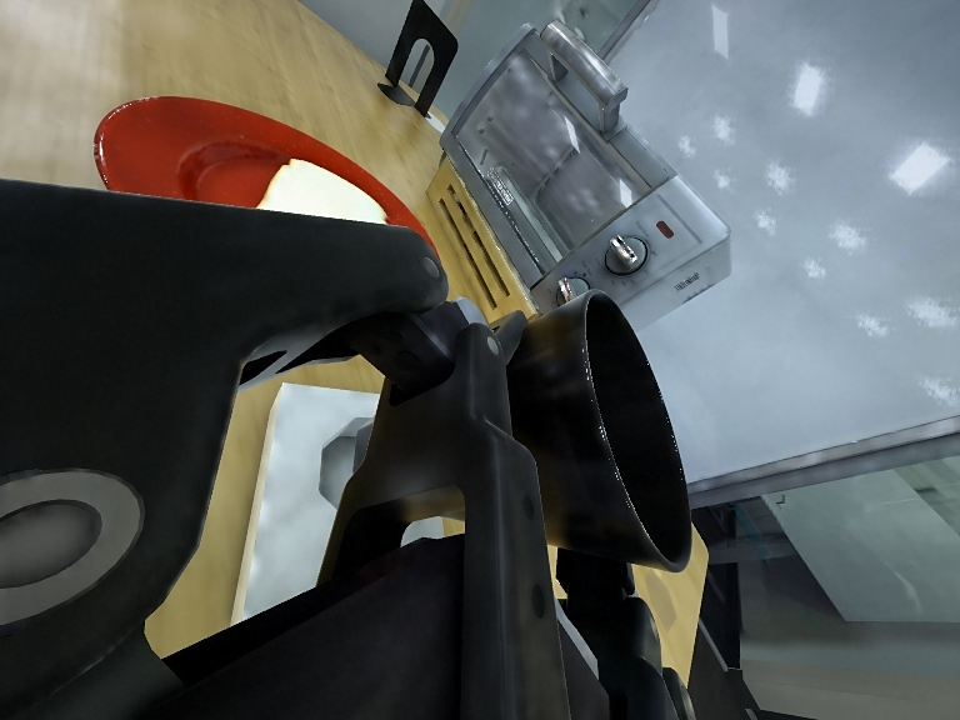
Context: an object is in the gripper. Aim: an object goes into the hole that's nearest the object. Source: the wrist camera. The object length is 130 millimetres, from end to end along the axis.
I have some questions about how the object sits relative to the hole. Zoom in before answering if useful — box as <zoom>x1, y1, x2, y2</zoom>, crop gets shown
<zoom>250, 40, 810, 600</zoom>
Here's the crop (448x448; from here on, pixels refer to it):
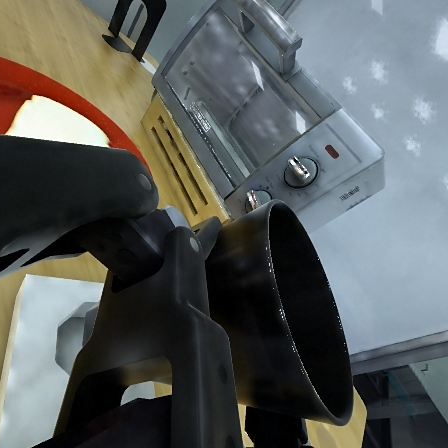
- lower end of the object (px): [117, 330]
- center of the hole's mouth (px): [100, 340]
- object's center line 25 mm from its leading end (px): [138, 326]
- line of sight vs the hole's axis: 26°
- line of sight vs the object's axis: 32°
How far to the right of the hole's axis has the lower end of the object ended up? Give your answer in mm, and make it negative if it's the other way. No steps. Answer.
+7.2
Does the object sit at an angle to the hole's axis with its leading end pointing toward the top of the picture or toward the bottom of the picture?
up
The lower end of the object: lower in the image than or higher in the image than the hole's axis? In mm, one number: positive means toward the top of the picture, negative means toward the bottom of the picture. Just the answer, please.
+6.2
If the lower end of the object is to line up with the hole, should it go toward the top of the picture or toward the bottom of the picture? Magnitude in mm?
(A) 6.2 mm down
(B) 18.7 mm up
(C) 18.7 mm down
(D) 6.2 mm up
A
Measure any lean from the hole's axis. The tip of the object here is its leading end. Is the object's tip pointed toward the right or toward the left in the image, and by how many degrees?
Toward the left, 10°
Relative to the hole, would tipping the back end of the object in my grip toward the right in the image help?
No
